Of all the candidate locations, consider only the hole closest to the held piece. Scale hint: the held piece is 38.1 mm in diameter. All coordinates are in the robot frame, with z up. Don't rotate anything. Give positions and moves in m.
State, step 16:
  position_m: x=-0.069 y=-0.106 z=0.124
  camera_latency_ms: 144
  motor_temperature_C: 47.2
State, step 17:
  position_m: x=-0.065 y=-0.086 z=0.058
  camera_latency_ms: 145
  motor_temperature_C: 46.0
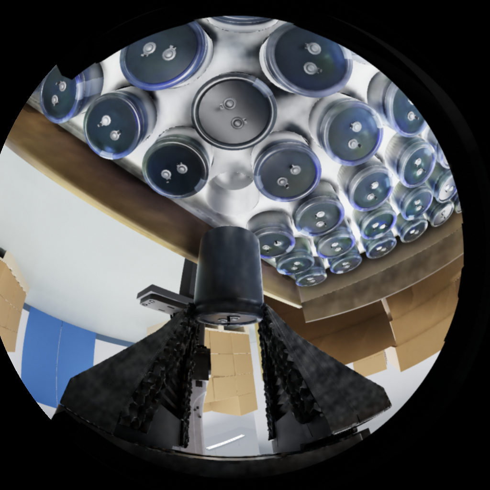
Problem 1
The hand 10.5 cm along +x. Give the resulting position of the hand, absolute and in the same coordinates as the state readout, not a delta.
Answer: x=0.040 y=-0.086 z=0.058
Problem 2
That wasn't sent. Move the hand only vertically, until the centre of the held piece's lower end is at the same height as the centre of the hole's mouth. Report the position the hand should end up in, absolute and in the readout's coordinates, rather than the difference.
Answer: x=-0.065 y=-0.086 z=0.026
